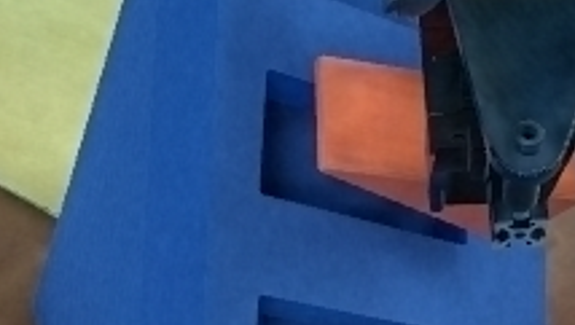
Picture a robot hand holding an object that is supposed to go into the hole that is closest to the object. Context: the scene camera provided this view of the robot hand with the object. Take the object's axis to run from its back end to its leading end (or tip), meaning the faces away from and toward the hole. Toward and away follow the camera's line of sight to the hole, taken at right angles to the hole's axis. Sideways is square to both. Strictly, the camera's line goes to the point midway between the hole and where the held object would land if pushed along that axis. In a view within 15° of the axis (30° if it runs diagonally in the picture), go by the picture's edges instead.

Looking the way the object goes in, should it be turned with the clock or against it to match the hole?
Against it

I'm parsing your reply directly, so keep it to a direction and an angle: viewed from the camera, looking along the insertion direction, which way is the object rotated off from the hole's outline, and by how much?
clockwise 2°

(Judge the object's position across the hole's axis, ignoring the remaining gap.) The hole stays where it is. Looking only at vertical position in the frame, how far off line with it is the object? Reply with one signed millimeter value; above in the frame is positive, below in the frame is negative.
-3.9 mm

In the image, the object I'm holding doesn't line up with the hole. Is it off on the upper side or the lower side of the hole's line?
lower

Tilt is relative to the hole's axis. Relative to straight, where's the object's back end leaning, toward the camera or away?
It's leaning away from the camera.

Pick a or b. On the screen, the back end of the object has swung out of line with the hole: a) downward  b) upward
b
